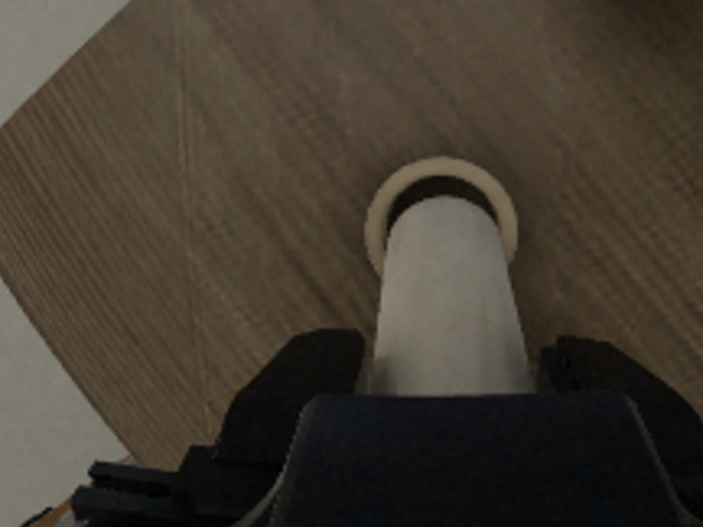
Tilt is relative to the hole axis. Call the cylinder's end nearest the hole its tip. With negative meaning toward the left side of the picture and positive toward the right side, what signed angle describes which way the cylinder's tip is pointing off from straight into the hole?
-2°
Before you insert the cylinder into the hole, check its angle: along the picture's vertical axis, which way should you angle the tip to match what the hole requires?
Down
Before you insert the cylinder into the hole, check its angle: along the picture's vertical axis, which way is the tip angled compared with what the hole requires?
Up
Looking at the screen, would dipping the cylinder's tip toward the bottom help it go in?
Yes
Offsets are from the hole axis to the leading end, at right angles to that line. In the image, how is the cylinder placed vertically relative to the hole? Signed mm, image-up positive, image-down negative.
-3.4 mm
